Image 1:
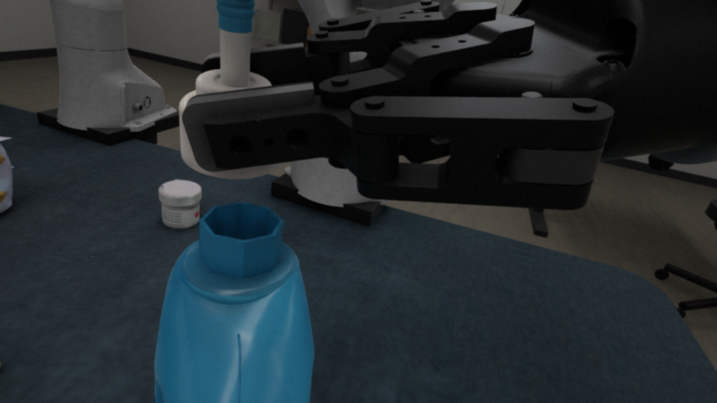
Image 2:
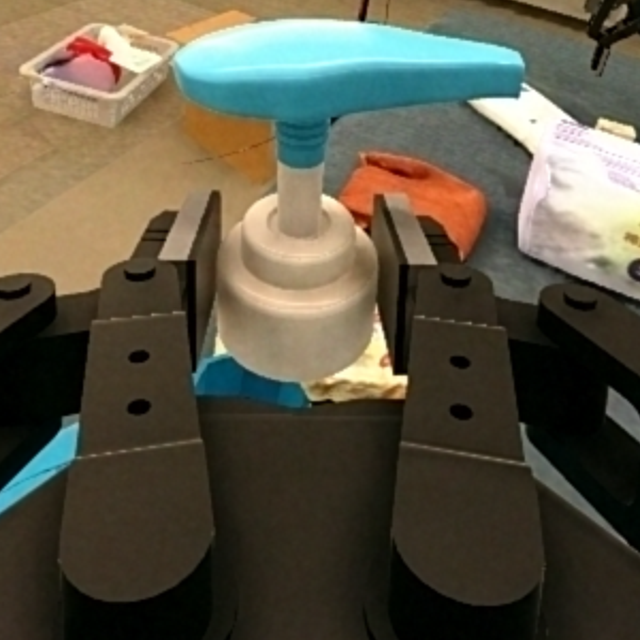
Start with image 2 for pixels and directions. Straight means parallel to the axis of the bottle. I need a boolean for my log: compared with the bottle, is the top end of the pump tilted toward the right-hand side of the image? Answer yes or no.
no
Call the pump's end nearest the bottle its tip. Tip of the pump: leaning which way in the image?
Right
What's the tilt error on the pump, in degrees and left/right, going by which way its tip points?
7° right
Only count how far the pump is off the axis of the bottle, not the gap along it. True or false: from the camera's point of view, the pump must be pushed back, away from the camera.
False
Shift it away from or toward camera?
Toward
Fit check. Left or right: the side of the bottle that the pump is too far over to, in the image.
Right
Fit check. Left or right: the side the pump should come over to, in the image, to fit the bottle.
Left
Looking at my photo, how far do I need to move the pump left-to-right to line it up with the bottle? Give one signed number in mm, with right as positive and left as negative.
-8 mm
